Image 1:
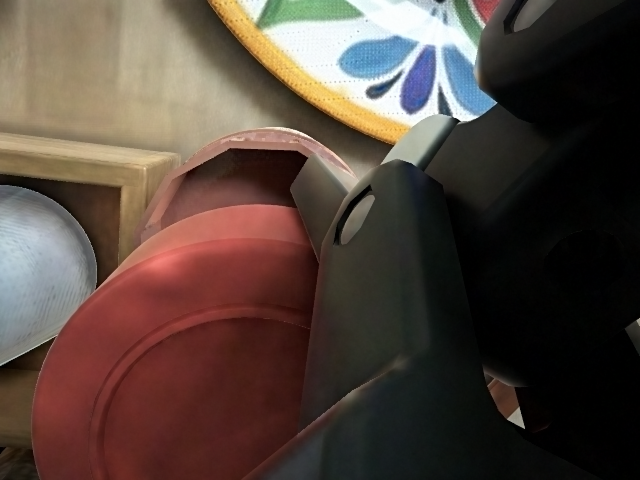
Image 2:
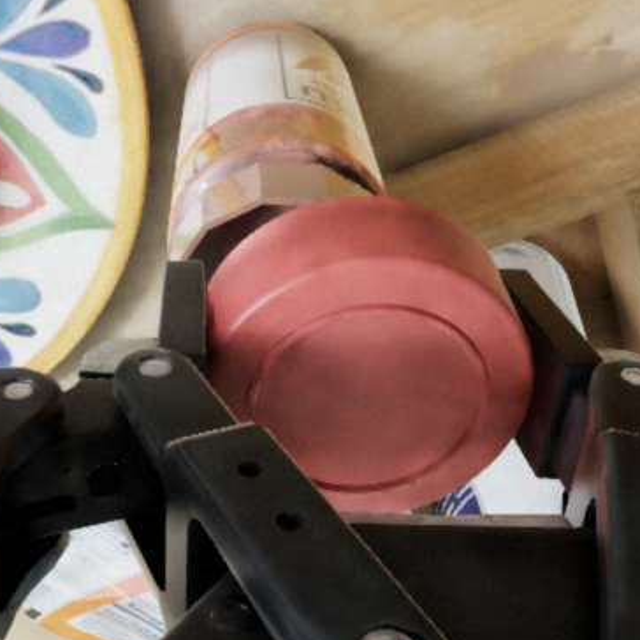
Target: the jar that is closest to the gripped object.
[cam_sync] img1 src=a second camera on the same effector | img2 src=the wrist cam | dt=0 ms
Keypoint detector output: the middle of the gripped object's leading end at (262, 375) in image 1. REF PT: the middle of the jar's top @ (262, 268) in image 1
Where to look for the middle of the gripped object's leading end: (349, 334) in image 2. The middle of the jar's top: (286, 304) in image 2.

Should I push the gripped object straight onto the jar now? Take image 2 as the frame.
Not yet. Move the gripped object 11.0 mm left and 4.7 mm away from the camera. Then slide it straight on.
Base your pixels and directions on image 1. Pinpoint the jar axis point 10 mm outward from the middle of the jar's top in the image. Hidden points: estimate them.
(259, 285)
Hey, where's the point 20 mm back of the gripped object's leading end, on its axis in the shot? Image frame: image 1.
(252, 455)
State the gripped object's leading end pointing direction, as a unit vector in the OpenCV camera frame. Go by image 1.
[-0.04, -0.25, 0.97]
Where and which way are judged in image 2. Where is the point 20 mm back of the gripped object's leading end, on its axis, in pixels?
(367, 406)
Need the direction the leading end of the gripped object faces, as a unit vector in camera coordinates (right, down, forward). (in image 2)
[0.00, -0.55, 0.84]
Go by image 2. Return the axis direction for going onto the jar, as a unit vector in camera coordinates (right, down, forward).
[0.02, -0.54, 0.84]
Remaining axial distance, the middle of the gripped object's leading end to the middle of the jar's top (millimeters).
20.1 mm
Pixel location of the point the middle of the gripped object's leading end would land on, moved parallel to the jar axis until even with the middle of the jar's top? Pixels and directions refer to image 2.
(336, 276)
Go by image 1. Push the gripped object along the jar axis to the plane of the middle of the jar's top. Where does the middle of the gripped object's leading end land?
(267, 326)
